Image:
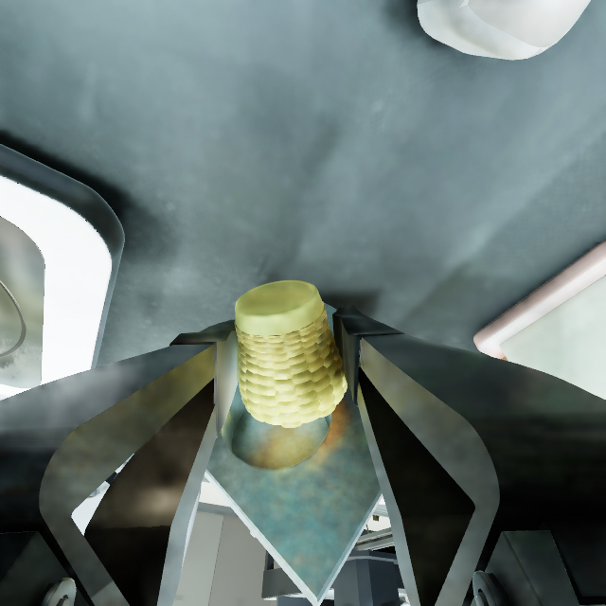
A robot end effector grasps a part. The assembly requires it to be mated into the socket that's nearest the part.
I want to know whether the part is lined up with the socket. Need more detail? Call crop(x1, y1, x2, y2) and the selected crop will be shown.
crop(120, 250, 410, 540)
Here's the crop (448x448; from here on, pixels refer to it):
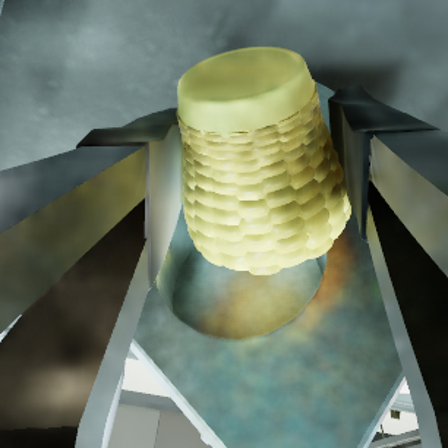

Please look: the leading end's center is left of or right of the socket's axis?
Right

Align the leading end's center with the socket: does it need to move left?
Yes

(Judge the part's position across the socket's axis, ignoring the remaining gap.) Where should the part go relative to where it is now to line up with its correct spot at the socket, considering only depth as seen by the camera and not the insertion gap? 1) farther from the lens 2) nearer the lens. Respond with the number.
2

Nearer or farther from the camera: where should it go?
nearer

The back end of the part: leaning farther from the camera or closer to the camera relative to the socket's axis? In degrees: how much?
Farther, 16.6 degrees

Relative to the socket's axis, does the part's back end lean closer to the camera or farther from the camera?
Farther

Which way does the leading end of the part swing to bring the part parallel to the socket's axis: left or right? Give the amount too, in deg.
Left, 4.5 degrees

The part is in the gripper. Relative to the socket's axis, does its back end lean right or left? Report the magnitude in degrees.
Left, 4.5 degrees

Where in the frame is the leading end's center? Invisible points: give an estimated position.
(270, 211)

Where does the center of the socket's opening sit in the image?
(241, 247)

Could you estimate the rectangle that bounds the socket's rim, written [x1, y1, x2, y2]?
[155, 176, 326, 339]

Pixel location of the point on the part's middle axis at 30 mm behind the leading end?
(247, 102)

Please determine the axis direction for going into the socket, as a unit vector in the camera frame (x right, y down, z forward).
[0.03, 0.74, 0.67]

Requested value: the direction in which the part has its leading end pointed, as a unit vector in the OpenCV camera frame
[0.15, 0.89, 0.44]

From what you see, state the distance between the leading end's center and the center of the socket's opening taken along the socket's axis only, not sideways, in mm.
6.1 mm

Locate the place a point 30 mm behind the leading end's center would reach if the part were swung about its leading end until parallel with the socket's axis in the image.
(263, 126)

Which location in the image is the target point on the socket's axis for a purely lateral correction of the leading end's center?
(238, 233)
